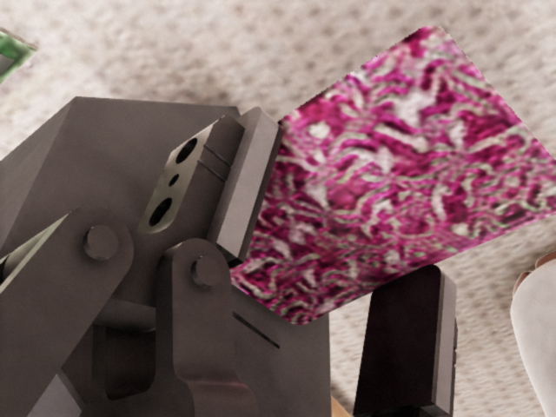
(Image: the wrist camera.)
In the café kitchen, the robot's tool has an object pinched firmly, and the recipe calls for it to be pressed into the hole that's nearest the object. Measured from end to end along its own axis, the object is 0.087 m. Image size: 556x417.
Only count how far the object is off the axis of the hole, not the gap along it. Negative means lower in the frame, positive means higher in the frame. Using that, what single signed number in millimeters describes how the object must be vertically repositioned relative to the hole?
-1.9 mm
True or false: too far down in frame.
False
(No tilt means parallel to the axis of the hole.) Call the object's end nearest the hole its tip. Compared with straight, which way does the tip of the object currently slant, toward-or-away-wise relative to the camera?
Away from the camera
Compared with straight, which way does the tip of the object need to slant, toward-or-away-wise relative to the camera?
Toward the camera
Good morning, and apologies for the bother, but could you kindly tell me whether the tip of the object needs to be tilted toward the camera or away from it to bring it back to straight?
Toward
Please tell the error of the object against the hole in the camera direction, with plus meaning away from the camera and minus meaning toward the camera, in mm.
+6.5 mm
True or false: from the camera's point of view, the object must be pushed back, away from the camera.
False
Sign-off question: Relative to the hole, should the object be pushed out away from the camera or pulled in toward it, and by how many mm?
In toward the camera, 6.5 mm
